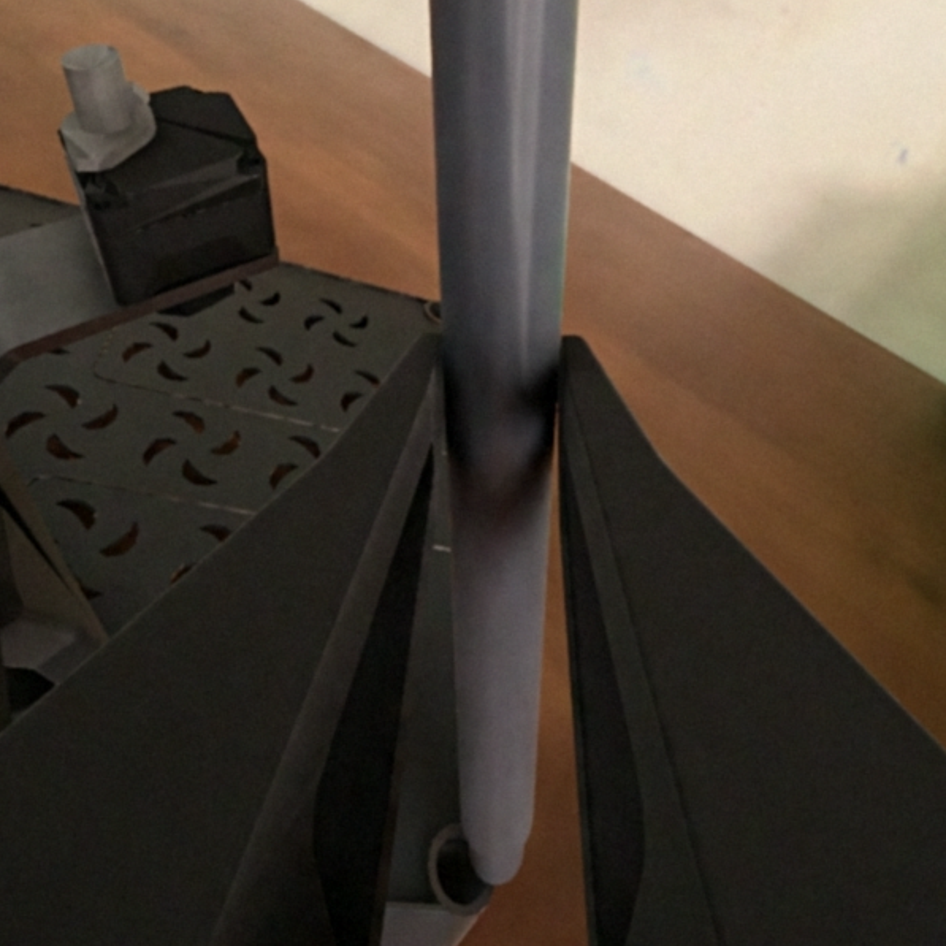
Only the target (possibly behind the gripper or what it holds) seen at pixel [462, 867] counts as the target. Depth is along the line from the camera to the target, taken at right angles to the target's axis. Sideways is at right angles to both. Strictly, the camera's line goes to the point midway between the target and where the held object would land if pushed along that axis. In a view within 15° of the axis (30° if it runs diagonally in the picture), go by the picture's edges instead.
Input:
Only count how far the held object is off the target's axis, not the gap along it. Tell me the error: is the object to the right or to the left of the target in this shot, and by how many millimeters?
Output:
To the right, 3 millimeters

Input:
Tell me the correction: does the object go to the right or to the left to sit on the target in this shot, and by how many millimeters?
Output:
To the left, 3 millimeters

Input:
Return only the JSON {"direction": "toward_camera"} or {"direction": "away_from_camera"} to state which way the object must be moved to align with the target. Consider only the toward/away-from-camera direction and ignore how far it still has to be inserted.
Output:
{"direction": "toward_camera"}

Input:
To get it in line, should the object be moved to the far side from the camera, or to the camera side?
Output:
To the camera side, 6 mm.

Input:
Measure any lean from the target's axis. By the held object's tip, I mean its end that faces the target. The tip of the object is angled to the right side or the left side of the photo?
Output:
It is angled to the right side.

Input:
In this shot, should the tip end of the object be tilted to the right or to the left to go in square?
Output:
It should be tilted to the left.

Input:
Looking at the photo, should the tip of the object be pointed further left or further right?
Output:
It should be pointed further left.

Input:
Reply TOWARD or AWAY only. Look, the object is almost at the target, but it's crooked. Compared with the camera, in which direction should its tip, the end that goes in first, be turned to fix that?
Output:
TOWARD

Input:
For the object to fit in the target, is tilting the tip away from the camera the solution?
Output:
No

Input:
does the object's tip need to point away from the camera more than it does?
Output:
no
